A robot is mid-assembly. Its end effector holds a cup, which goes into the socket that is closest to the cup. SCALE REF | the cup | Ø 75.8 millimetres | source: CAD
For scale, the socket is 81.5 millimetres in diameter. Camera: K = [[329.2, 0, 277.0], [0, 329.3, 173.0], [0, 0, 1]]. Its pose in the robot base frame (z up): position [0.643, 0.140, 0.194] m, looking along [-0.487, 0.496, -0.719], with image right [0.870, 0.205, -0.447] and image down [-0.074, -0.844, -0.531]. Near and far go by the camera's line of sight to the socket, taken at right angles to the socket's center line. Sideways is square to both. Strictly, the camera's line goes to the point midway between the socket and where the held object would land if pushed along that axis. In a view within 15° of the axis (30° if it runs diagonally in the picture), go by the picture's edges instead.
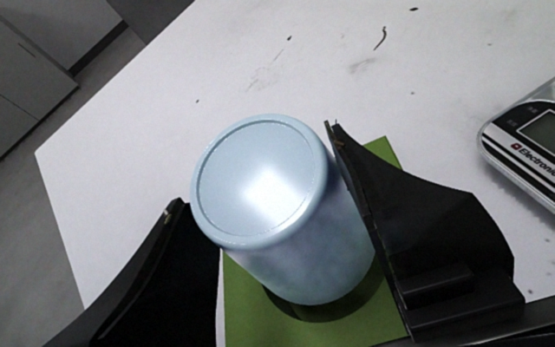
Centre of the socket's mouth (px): (318,246)
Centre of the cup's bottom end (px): (309,234)
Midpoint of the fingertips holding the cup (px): (263,177)
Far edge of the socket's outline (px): (280,207)
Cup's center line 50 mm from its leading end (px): (280,203)
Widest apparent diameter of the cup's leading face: 132 px
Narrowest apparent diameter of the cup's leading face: 125 px
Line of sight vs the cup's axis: 22°
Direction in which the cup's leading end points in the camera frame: [0.34, 0.43, 0.84]
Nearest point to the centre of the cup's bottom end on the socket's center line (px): (313,242)
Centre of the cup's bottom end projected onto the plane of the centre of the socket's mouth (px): (313,239)
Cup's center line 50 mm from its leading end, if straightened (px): (268,191)

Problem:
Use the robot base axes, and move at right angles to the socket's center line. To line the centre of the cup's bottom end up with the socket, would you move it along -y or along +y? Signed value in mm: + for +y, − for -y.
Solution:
-4.6

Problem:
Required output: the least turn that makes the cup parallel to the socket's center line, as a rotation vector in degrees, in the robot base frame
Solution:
[-7, -8, 0]

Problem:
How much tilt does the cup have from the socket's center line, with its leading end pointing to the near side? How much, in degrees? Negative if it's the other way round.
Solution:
-11

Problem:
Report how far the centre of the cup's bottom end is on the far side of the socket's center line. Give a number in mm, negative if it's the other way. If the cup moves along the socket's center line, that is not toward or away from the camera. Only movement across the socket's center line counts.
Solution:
+5.7

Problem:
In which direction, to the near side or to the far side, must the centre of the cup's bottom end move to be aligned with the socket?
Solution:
Near side

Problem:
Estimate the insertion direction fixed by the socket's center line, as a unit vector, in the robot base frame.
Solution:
[0.00, 0.00, -1.00]

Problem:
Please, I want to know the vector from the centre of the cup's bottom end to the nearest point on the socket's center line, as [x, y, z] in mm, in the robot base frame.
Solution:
[3.6, -4.6, 0.0]

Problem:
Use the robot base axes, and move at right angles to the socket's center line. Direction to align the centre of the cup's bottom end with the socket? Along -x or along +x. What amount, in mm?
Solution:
+x, 3.6 mm
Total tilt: 11°
